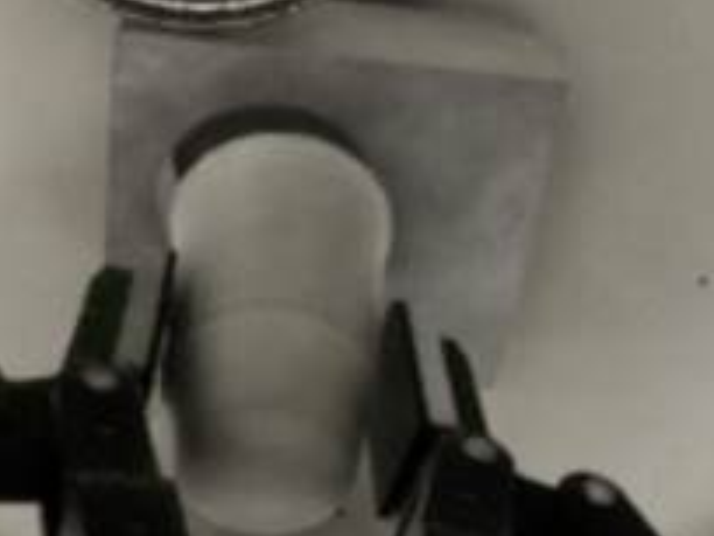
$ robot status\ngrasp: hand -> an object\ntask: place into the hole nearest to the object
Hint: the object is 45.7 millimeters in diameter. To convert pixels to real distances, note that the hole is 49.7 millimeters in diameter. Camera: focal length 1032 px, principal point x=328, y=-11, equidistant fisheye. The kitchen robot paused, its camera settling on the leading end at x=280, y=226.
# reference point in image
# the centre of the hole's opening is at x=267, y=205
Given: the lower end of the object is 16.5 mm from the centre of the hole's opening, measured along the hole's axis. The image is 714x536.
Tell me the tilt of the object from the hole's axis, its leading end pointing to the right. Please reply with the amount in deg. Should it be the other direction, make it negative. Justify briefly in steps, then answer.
Leading end at x=280, y=226
50 mm back along its center line: x=272, y=397
If it were straight, that would be at x=272, y=376
The difference has a component of 1.7 px to the right
At about 6.03 px/mm, that's 1.7 / 6.03 = 0.3 mm
Its rear end leans asin(0.3 / 50) = 0° that way
=> 0
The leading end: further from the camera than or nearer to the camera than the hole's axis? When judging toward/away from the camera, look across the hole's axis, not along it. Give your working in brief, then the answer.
Leading end at x=280, y=226, hole at x=267, y=205
Gap along the axis ≈ 16.5 mm
Pushed straight in, it lands at x=282, y=188
Its miss has a component of 18.2 px nearer to the camera
Scale that way ≈ 3.92 px/mm
Offset = 18.2 / 3.92 = 4.6 mm
=> Nearer
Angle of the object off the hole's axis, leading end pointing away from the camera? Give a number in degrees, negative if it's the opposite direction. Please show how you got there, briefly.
If it were straight, the object would be seen about 30° from end-on
It's seen about 36° from end-on
Its rear end leans 36 - 30 = 6° further from the camera, so its leading end points nearer to the camera
=> -6
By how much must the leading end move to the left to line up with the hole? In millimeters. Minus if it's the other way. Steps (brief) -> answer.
Leading end at x=280, y=226, hole at x=267, y=205
Gap along the axis ≈ 16.5 mm
Pushed straight in, it lands at x=282, y=188
Its miss has a component of 13.9 px to the right
Scale that way ≈ 4.51 px/mm
Offset = 13.9 / 4.51 = 3.1 mm
=> 3.1
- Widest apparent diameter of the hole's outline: 222 px
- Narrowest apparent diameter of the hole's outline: 192 px
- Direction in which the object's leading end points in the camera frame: [-0.01, -0.38, 0.92]
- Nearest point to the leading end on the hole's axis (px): x=264, y=243
